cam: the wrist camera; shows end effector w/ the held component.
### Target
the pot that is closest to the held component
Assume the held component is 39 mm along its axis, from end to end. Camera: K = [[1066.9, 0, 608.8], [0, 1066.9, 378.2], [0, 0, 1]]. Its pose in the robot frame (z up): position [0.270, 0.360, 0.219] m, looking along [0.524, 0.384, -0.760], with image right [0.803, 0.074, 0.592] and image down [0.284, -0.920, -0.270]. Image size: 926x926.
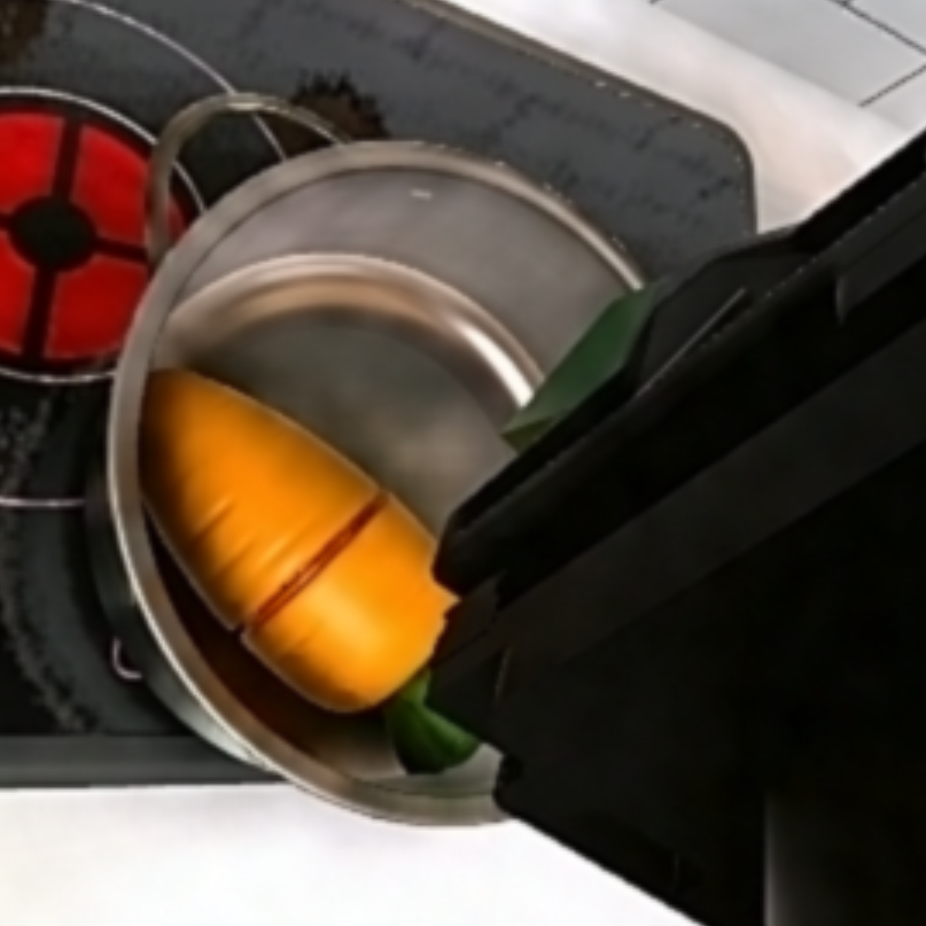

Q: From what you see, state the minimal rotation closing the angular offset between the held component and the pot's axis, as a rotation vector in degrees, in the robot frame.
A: [-5, 2, 0]
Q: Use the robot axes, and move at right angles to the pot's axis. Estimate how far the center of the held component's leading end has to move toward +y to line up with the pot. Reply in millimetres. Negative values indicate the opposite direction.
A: -11.1
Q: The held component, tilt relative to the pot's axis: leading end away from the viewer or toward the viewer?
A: Away
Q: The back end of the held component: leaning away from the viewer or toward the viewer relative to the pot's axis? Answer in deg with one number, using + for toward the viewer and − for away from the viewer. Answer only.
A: 5
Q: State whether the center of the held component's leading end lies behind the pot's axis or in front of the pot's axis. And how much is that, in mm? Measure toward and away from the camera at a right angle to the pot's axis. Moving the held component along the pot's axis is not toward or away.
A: Behind, 23.2 mm
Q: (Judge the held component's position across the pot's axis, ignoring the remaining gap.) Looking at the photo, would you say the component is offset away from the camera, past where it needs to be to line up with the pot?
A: Yes
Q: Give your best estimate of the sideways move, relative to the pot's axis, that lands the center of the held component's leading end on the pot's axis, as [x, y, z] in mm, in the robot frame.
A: [-20.5, -11.1, 0.0]
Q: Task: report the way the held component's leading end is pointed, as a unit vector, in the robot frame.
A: [0.04, 0.09, -1.00]
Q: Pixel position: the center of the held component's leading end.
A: [604, 416]
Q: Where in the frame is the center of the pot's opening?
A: [477, 456]
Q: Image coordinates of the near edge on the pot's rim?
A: [157, 589]
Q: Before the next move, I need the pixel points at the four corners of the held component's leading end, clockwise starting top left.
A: [611, 302], [697, 401], [597, 539], [498, 434]
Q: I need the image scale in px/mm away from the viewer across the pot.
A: 4.8
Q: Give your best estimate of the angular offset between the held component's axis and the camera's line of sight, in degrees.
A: 35°
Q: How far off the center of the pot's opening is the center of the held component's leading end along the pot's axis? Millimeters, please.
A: 9.3 mm
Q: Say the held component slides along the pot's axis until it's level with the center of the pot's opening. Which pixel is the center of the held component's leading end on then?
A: [576, 428]
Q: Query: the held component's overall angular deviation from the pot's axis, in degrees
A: 5°
